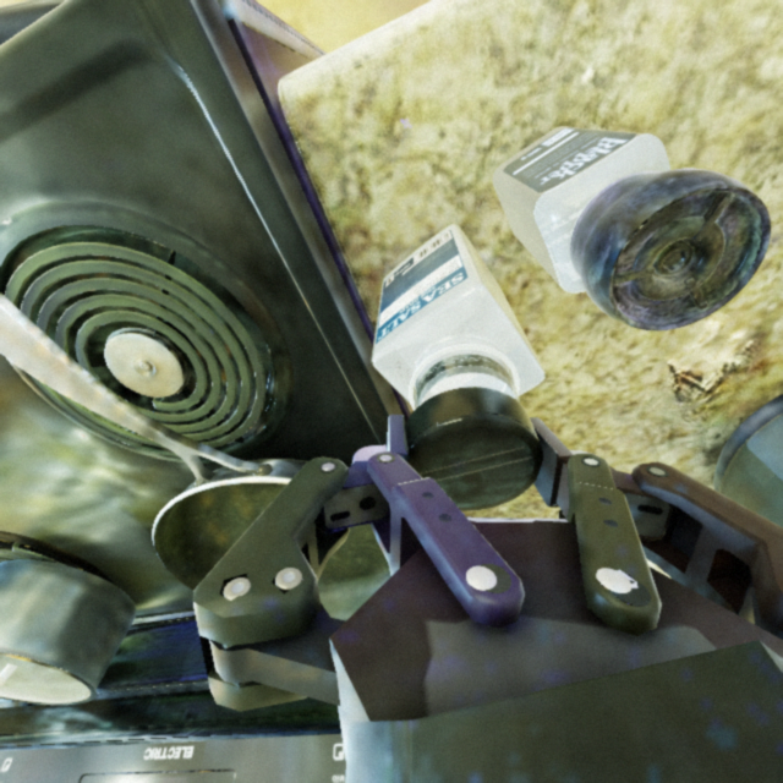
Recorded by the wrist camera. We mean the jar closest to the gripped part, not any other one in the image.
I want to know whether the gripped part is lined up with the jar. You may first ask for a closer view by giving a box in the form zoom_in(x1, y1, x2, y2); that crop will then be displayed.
zoom_in(360, 330, 560, 530)
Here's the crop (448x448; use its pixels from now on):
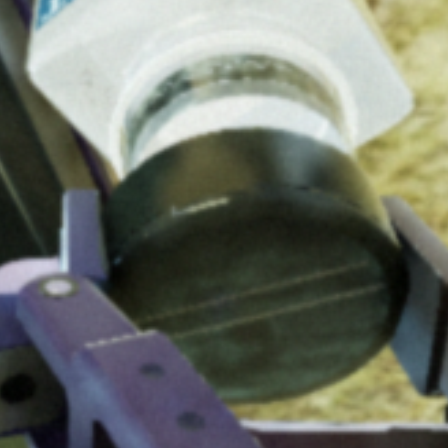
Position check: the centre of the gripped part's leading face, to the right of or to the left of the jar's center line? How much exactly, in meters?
0.0028 m left
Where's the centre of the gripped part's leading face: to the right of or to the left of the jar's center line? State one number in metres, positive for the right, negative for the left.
-0.0028
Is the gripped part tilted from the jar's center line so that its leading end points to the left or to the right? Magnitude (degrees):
0.8° left
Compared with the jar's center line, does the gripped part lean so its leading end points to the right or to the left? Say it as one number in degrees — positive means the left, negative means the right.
0.8
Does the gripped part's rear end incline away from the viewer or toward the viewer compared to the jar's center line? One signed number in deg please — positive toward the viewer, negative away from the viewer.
-0.5
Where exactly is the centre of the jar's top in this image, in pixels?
(240, 185)
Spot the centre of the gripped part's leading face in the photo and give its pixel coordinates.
(236, 238)
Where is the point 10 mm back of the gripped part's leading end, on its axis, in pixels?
(244, 276)
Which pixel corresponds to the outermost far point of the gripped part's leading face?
(254, 328)
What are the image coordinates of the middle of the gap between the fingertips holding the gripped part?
(226, 230)
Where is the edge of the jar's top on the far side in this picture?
(255, 265)
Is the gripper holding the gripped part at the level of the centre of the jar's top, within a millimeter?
no
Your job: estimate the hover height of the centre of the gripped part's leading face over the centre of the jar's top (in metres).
0.0178
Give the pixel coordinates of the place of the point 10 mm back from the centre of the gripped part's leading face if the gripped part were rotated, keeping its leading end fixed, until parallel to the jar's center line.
(243, 276)
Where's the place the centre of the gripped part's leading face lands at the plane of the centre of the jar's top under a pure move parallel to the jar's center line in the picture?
(226, 179)
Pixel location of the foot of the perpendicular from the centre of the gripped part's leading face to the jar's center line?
(252, 244)
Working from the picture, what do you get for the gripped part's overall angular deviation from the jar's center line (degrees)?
1.0
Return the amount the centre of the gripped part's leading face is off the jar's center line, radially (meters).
0.0036
